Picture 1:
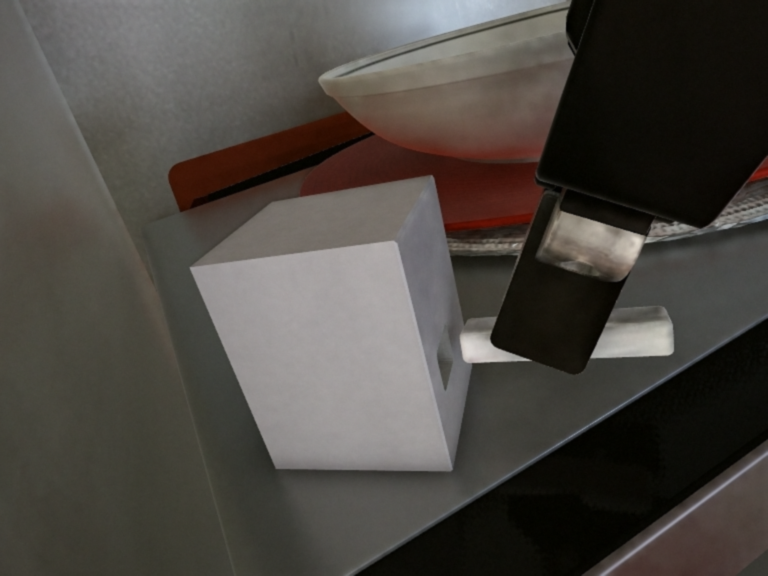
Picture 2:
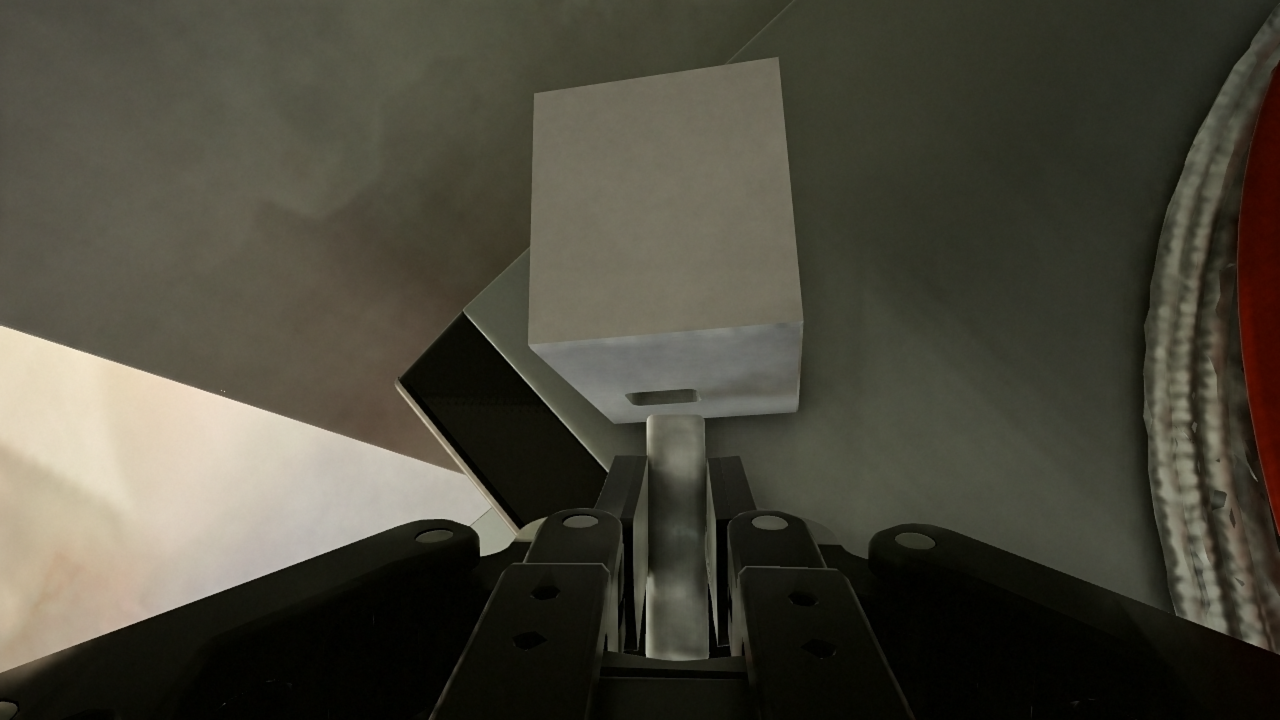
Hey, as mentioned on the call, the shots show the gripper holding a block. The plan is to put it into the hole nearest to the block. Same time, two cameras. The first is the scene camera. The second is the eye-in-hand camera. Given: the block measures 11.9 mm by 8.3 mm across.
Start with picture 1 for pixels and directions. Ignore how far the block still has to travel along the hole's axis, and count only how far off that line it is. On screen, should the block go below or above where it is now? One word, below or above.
below
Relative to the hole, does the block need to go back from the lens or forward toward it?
Forward toward the lens, 0.8 mm.
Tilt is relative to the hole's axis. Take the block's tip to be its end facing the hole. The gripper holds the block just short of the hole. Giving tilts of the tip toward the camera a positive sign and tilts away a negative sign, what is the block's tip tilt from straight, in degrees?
-2°
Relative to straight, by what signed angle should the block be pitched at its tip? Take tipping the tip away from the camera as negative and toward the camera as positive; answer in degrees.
+2°
